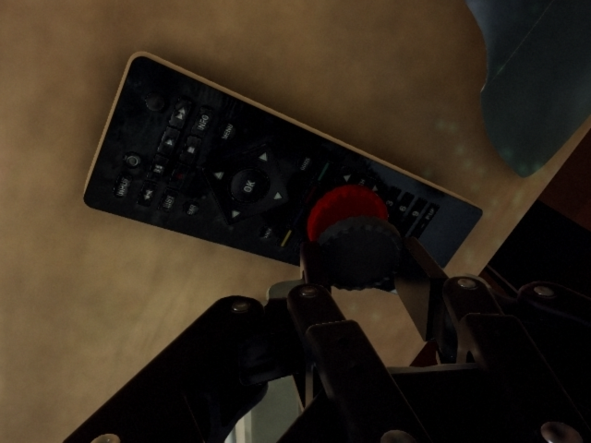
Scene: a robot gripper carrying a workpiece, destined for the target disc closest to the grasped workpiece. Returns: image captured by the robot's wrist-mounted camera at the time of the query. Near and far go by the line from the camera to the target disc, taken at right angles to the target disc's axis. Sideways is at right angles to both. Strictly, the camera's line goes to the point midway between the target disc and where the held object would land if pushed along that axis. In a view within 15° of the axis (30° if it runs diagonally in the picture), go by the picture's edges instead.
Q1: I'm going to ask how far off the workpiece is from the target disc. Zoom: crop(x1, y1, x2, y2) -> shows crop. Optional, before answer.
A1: crop(240, 170, 430, 360)
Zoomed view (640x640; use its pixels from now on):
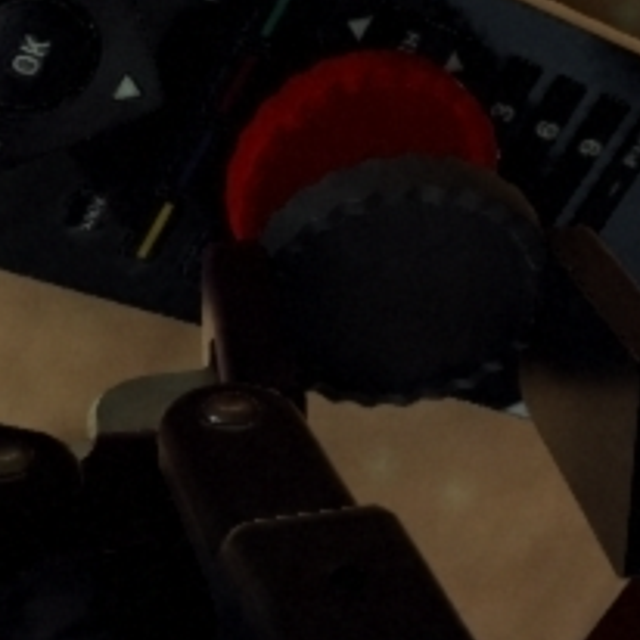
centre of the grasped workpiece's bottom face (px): (394, 266)
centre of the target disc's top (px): (372, 195)
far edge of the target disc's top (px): (434, 279)
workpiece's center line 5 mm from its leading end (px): (401, 297)
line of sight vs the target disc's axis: 39.0°
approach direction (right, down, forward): [-0.28, -0.49, 0.82]
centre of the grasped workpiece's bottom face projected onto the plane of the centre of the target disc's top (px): (348, 204)
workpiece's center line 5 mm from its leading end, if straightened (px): (412, 291)
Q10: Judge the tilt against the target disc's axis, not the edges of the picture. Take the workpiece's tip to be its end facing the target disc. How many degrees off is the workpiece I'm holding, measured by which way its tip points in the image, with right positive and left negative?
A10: 15.5°
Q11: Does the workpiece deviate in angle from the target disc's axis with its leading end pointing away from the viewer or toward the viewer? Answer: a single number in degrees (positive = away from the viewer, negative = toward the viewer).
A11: 0.0
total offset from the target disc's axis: 3.1 mm
